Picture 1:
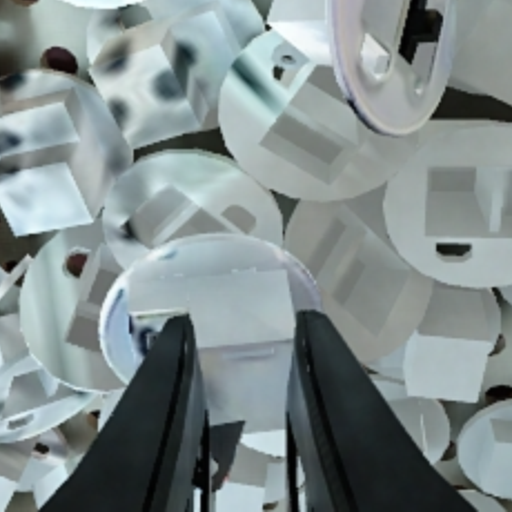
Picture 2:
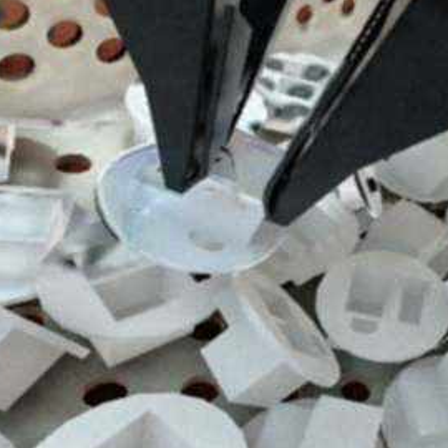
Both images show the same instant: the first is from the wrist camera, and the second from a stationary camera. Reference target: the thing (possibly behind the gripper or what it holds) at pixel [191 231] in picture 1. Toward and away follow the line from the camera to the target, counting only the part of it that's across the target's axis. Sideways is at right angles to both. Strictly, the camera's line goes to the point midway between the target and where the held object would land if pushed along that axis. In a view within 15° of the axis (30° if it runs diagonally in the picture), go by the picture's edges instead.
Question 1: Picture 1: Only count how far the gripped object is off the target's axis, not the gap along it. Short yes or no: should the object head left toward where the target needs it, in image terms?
Yes
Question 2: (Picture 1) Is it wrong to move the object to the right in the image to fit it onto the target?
Yes
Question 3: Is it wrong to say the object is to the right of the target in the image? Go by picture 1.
No
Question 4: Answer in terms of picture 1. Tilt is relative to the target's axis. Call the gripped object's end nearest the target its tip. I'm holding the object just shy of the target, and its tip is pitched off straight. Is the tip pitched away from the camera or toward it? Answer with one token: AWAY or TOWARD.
AWAY
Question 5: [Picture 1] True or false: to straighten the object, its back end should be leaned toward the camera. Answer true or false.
false
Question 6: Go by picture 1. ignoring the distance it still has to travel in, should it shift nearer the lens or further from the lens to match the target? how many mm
further from the lens, 2.7 mm
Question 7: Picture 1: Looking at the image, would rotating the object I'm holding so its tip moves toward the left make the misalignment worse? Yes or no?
Yes
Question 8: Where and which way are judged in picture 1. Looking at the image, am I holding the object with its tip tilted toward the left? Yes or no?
Yes
